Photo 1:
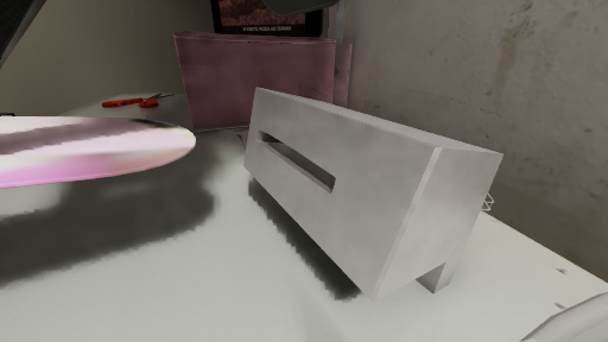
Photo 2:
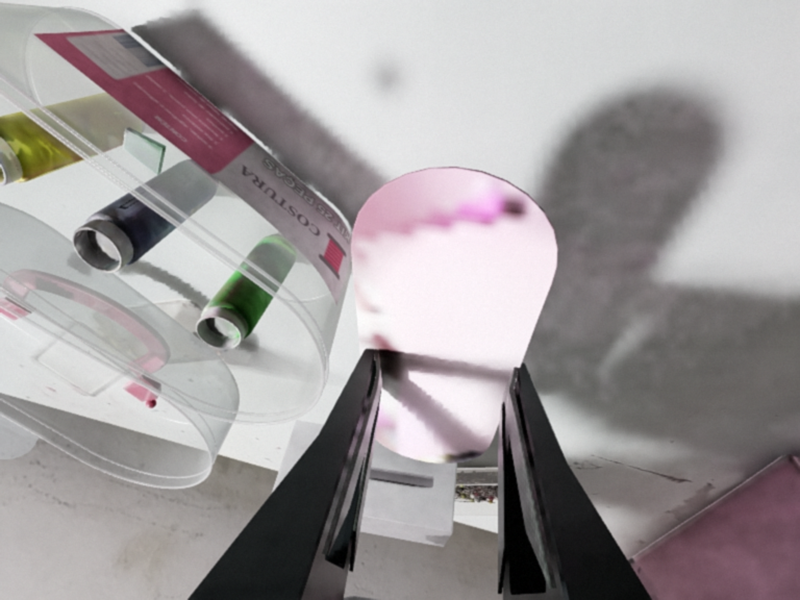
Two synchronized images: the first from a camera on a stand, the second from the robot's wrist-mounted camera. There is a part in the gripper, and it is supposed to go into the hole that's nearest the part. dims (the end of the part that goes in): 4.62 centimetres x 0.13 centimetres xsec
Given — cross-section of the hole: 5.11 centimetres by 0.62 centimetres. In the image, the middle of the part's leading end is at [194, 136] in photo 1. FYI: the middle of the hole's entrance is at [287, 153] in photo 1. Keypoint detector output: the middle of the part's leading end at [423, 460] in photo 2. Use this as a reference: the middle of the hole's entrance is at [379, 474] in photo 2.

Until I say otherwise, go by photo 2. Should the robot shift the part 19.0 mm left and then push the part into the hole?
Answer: No. Tilt the part's back end 7° toward the camera, pivoting on its leading end. Then make that move, and guide it straight in.
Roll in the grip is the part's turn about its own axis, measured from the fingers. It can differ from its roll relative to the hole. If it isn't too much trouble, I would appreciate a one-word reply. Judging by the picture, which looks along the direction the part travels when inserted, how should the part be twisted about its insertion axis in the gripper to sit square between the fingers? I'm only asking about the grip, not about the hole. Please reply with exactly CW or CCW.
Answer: CCW
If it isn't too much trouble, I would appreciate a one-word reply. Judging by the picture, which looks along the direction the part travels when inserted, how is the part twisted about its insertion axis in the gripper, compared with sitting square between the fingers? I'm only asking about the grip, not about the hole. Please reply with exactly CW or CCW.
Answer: CW
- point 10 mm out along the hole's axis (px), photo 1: [261, 153]
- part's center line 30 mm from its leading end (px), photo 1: [75, 140]
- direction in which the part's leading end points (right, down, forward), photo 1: [0.81, -0.13, 0.57]
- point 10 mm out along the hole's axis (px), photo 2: [379, 468]
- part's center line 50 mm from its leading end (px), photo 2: [432, 394]
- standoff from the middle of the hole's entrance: 26.6 mm
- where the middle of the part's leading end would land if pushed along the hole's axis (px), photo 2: [419, 478]
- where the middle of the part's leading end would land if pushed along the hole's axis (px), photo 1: [263, 141]
